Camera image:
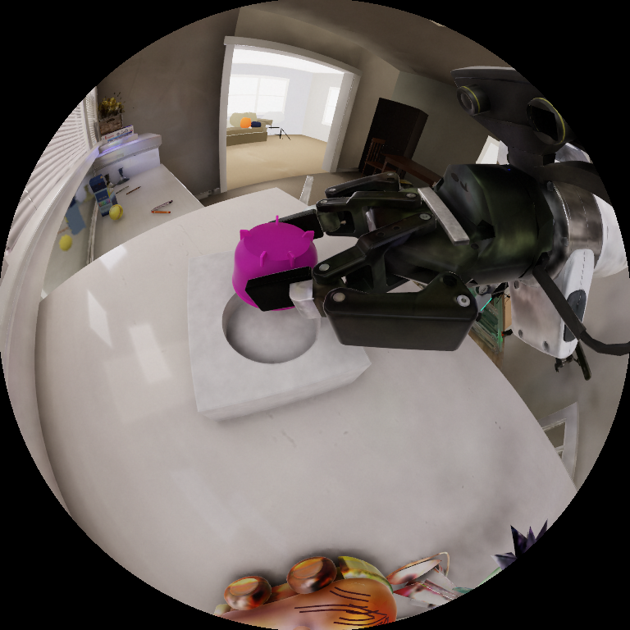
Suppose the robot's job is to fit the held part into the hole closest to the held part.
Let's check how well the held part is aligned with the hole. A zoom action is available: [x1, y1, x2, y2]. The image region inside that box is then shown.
[160, 200, 350, 390]
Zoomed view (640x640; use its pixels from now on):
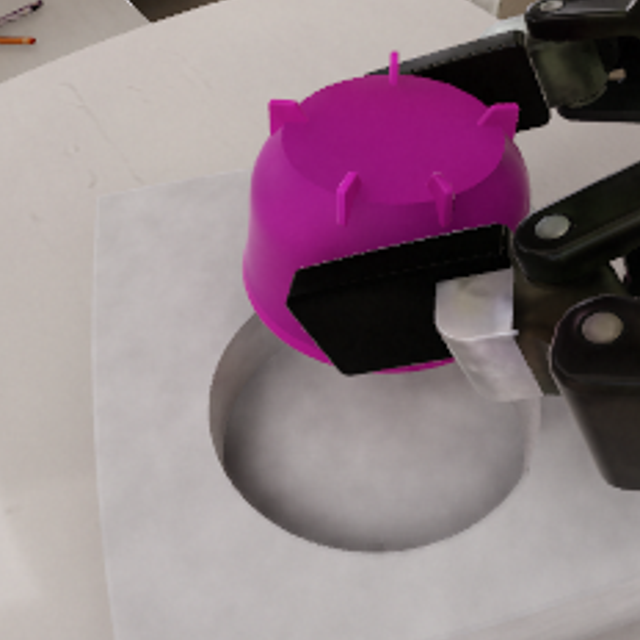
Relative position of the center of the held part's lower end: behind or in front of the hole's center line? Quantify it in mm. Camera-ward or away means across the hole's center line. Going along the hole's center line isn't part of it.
Behind, 29.0 mm
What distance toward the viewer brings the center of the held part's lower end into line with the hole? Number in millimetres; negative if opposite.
29.0
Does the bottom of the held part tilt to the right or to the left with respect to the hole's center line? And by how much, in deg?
Right, 1°
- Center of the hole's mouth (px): [374, 394]
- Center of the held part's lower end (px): [387, 257]
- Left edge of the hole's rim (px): [210, 389]
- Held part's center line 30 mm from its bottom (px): [393, 138]
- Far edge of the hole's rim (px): [379, 271]
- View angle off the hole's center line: 34°
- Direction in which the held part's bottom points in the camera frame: [-0.16, 0.57, 0.80]
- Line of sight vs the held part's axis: 45°
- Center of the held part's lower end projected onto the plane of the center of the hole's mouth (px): [385, 281]
